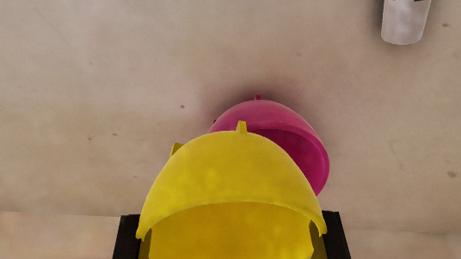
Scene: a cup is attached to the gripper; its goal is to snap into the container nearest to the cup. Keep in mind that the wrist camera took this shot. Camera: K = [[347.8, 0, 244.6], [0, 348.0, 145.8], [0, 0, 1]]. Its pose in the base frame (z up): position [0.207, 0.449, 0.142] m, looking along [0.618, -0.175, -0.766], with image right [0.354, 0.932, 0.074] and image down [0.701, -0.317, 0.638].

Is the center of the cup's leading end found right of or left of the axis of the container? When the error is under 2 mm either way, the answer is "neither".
left
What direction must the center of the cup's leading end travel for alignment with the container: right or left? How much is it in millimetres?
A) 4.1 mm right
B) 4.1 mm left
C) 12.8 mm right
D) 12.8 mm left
C
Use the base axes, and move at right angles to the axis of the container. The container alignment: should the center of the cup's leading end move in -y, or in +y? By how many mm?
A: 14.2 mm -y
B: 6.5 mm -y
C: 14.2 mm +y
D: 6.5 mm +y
D
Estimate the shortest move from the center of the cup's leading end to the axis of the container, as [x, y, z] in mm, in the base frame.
[24.0, 6.5, 0.0]
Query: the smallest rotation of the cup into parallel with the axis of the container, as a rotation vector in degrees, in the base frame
[-4, -9, 0]
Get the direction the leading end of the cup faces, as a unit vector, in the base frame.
[-0.15, 0.07, -0.99]
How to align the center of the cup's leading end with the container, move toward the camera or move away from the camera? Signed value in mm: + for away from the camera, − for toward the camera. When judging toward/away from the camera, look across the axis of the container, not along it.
21.3
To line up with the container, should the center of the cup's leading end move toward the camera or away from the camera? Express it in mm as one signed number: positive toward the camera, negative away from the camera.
-21.3
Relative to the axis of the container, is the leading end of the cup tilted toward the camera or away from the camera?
toward
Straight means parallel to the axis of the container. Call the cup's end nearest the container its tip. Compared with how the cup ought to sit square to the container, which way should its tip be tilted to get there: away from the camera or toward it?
Away from the camera
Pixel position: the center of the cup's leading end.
(229, 161)
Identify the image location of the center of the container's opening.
(263, 178)
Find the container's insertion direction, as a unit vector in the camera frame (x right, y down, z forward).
[-0.07, -0.64, 0.77]
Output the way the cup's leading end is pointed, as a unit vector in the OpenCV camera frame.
[-0.06, -0.76, 0.65]
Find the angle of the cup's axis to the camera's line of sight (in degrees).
52
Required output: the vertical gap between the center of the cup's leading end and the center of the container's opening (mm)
9.9
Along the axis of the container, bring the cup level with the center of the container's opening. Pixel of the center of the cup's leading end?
(228, 144)
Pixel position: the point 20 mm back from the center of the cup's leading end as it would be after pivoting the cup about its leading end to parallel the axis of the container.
(231, 201)
